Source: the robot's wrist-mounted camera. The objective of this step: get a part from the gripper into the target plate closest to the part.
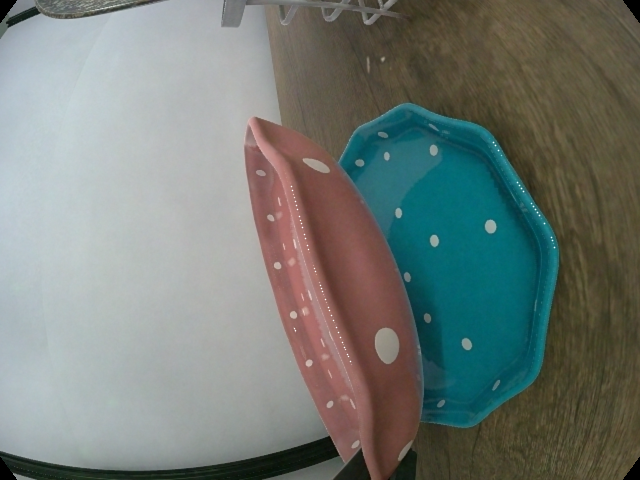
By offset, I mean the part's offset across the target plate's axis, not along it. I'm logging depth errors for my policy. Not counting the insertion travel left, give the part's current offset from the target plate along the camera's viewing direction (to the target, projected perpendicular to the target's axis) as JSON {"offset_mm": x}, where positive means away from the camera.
{"offset_mm": 8.3}
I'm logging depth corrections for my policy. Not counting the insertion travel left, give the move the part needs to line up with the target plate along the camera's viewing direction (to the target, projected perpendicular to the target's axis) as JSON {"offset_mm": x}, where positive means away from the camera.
{"offset_mm": -8.3}
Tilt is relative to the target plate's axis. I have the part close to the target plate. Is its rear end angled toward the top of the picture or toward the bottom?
Bottom
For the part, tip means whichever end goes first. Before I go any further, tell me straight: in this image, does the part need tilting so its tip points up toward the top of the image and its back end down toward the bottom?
No
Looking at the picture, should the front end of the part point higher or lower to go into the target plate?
lower
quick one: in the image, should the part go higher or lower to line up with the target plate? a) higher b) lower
a
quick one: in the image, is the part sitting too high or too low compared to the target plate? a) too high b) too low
b
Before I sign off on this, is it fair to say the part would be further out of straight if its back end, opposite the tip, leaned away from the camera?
Yes
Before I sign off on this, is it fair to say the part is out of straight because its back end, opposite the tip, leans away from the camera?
Yes
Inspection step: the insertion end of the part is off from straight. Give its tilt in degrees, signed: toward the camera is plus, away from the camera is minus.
9°
